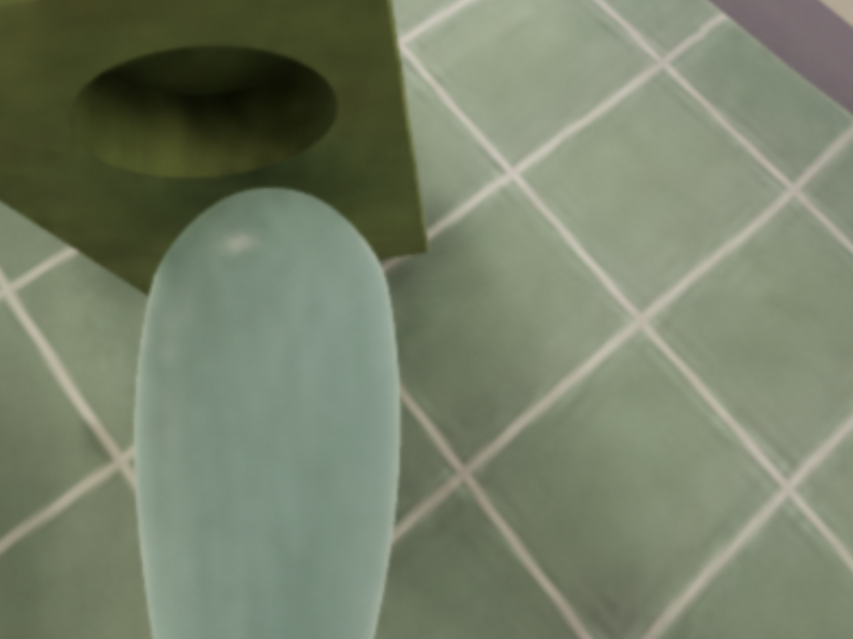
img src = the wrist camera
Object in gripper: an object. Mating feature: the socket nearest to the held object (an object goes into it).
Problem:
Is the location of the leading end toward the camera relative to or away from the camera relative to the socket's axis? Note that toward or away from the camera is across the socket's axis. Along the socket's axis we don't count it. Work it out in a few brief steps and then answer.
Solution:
Leading end at (272, 192), socket at (204, 121)
Gap along the axis ≈ 3.1 mm
Pushed straight in, it lands at (270, 170)
Its miss has a component of 53.4 px away from the camera
Scale that way ≈ 3.54 px/mm
Offset = 53.4 / 3.54 = 15.1 mm
Final answer: Away
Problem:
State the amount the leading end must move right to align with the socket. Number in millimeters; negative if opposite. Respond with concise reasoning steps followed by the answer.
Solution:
Leading end at (272, 192), socket at (204, 121)
Gap along the axis ≈ 3.1 mm
Pushed straight in, it lands at (270, 170)
Its miss has a component of 62.8 px right
Scale that way ≈ 8.17 px/mm
Offset = 62.8 / 8.17 = 7.7 mm
Final answer: -7.7
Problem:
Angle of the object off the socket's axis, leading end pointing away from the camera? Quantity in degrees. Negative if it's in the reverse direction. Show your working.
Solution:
If it were straight, the object would be seen about 68° from end-on
It's seen about 73° from end-on
Its tail end leans 73 - 68 = 5° away from the camera, so its leading end points toward the camera
Final answer: -5
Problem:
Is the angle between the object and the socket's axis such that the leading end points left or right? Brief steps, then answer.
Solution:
Leading end at (272, 192)
30 mm back along its center line: (265, 436)
If it were straight, that would be at (294, 433)
The difference has a component of 28.1 px left
At about 8.66 px/mm, that's 28.1 / 8.66 = 3.2 mm
Its tail end leans asin(3.2 / 30) = 6° that way, so its leading end points right
Final answer: Right
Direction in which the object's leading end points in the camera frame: [0.00, -0.94, 0.34]
